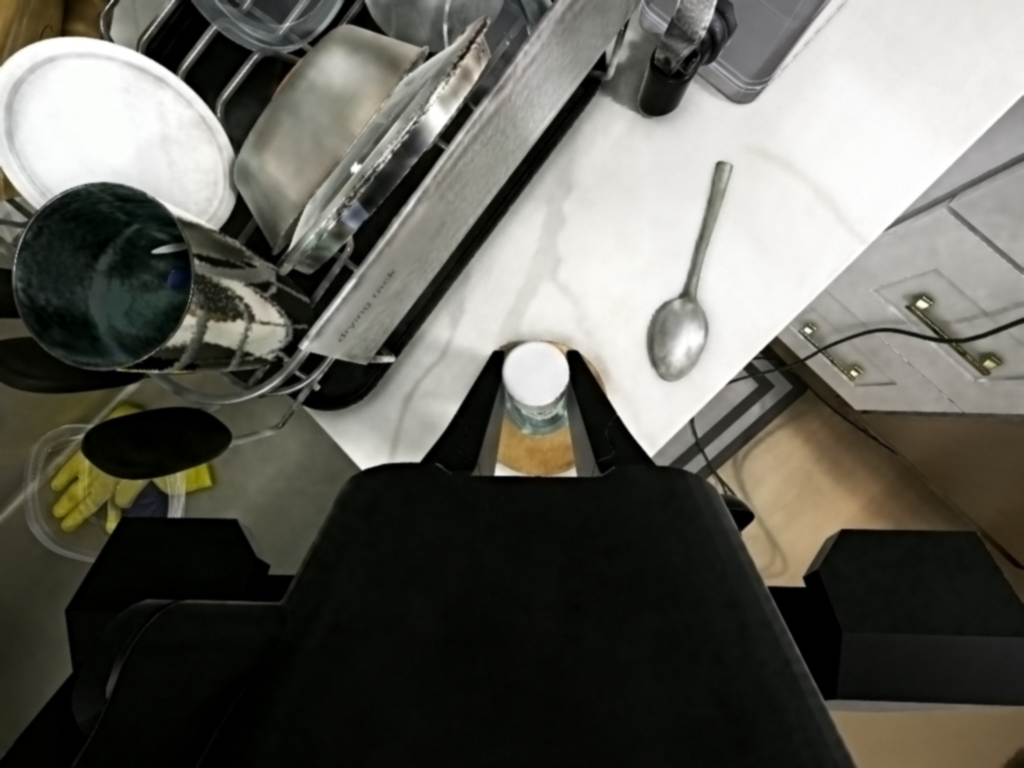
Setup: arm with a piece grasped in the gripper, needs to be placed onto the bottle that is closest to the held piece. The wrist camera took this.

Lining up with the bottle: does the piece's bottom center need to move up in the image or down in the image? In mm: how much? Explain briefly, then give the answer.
Bottom at (536, 383), bottle at (539, 396)
Gap along the axis ≈ 2.4 mm
Pushed straight on, it lands at (536, 383)
Its miss has a component of 12.7 px up in the image
Scale that way ≈ 2.6 px/mm
Offset = 12.7 / 2.6 = 4.9 mm
=> 4.9 mm down

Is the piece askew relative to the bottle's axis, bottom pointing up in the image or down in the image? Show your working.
Bottom at (536, 383)
20 mm back along its center line: (535, 373)
If it were straight, that would be at (535, 380)
The difference has a component of 7.5 px up in the image
At about 3.0 px/mm, that's 7.5 / 3.0 = 2.5 mm
Its top leans asin(2.5 / 20) = 7° that way, so its bottom points down in the image
=> down

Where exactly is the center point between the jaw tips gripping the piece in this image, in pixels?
(530, 359)

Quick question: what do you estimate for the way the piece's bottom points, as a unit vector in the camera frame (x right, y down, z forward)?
[0.07, 0.17, 0.98]

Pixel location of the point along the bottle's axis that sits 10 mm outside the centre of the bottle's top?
(538, 395)

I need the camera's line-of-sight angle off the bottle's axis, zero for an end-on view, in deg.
1
